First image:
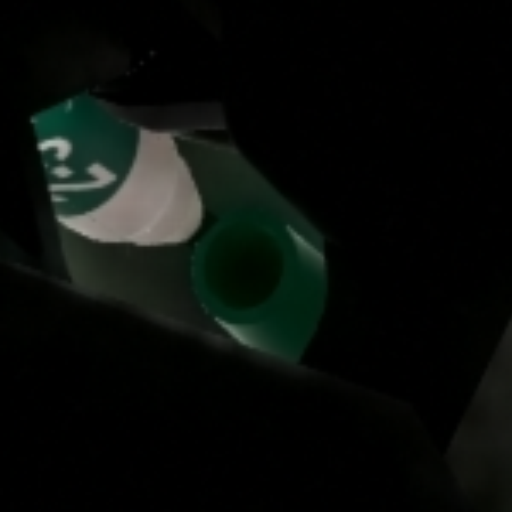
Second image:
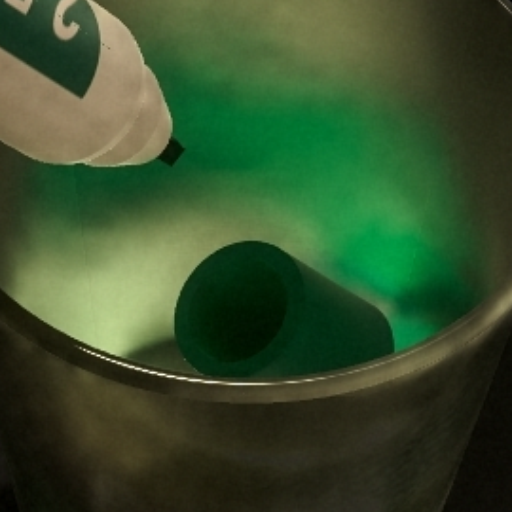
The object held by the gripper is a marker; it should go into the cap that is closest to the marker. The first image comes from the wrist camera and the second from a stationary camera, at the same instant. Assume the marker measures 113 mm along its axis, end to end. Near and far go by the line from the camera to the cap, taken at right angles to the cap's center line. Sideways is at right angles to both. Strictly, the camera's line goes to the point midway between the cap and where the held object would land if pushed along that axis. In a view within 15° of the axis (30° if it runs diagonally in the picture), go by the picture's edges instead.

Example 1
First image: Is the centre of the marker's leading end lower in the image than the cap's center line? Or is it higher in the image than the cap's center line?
lower
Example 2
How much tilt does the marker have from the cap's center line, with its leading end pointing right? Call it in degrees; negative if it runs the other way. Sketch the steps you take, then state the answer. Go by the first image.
Leading end at x=205, y=227
30 mm back along its center line: x=83, y=143
If it were straight, that would be at x=96, y=136
The difference has a component of 14.2 px left
At about 7.73 px/mm, that's 14.2 / 7.73 = 1.8 mm
Its back end leans asin(1.8 / 30) = 3° that way, so its leading end points right
Answer: 3
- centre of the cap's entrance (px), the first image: x=243, y=264
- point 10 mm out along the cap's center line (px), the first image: x=213, y=239
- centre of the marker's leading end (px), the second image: x=168, y=147
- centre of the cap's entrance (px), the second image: x=237, y=309
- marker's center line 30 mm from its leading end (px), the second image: x=27, y=57
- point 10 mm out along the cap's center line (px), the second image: x=194, y=278
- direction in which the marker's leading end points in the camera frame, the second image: [0.48, 0.26, 0.84]
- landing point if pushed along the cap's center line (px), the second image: x=295, y=242
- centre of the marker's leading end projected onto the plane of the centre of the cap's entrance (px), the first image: x=295, y=303
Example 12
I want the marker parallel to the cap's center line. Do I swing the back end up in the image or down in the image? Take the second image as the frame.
up
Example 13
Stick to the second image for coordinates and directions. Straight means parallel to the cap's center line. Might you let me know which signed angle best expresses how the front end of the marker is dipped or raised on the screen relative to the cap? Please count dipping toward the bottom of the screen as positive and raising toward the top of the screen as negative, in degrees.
-2°
